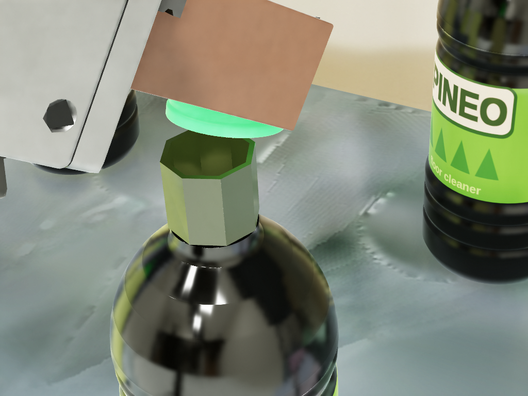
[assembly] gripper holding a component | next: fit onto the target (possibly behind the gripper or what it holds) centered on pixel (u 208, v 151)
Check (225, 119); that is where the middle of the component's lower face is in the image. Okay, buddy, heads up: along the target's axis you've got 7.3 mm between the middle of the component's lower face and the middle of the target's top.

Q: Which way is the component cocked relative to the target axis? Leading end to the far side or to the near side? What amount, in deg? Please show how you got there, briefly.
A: If it were straight, the component would be seen about 57° from end-on
It's seen about 73° from end-on
Its back end leans 73 - 57 = 16° to the far side, so its leading end points to the near side
Answer: Near side, 16°
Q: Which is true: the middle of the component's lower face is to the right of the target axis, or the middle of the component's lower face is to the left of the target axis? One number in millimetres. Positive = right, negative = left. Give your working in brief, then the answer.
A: Leading end at (225, 119), target at (208, 151)
Gap along the axis ≈ 7.3 mm
Pushed straight on, it lands at (227, 143)
Its miss has a component of 19.6 px right
Scale that way ≈ 3.93 px/mm
Offset = 19.6 / 3.93 = 5.0 mm
Answer: 5.0
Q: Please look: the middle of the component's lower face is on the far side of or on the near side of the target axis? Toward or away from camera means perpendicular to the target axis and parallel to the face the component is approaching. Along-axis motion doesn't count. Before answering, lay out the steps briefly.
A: Leading end at (225, 119), target at (208, 151)
Gap along the axis ≈ 7.3 mm
Pushed straight on, it lands at (227, 143)
Its miss has a component of 6.4 px to the far side
Scale that way ≈ 2.2 px/mm
Offset = 6.4 / 2.2 = 2.9 mm
Answer: Far side
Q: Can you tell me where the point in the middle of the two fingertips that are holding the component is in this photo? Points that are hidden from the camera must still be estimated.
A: (259, 52)
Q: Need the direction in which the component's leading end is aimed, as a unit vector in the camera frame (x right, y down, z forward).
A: [-0.11, 0.93, 0.35]
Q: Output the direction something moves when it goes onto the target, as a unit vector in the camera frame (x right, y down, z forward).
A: [0.04, 0.80, 0.60]
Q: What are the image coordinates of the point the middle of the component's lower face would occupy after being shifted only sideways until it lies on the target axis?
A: (206, 127)
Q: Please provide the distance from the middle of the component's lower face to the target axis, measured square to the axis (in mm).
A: 5.8 mm
